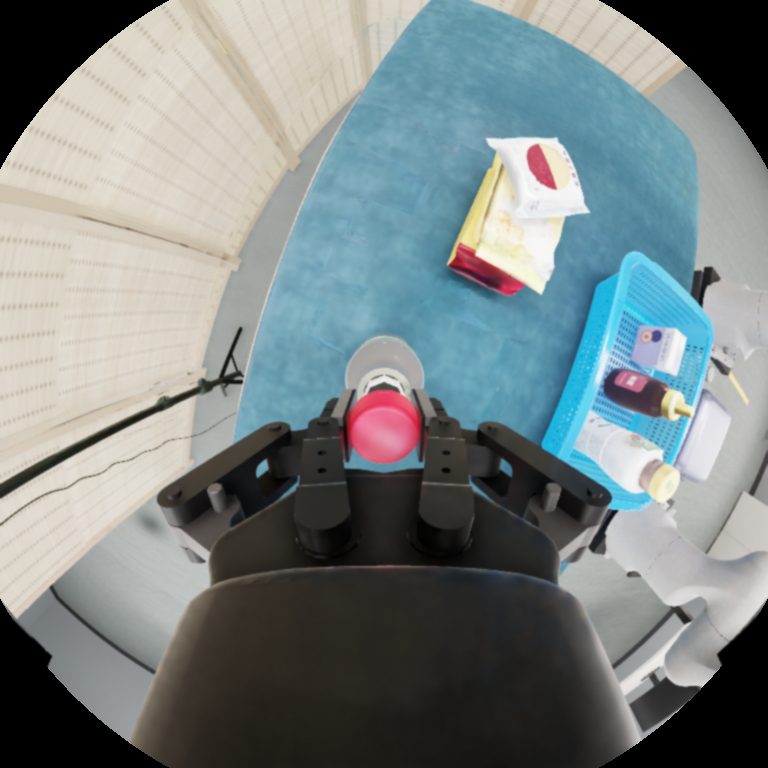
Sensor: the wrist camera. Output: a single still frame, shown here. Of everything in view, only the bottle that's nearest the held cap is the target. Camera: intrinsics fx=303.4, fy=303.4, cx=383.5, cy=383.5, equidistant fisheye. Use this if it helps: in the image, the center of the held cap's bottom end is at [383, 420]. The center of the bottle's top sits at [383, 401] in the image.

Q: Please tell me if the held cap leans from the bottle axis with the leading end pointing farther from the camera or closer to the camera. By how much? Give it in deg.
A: 8 deg closer

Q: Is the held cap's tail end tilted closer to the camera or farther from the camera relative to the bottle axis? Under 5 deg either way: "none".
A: Farther

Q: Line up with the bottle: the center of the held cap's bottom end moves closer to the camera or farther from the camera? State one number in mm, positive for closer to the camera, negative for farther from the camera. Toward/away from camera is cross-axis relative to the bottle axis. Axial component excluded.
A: 1
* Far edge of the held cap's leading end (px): [383, 448]
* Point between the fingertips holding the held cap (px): [383, 411]
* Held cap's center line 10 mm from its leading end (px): [384, 430]
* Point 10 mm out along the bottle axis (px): [383, 405]
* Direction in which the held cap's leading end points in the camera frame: [0.00, -0.34, 0.94]
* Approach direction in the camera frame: [0.01, -0.21, 0.98]
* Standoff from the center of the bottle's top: 32 mm
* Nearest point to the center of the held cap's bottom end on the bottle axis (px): [383, 419]
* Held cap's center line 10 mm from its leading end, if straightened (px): [383, 427]
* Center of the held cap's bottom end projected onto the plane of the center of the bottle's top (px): [384, 402]
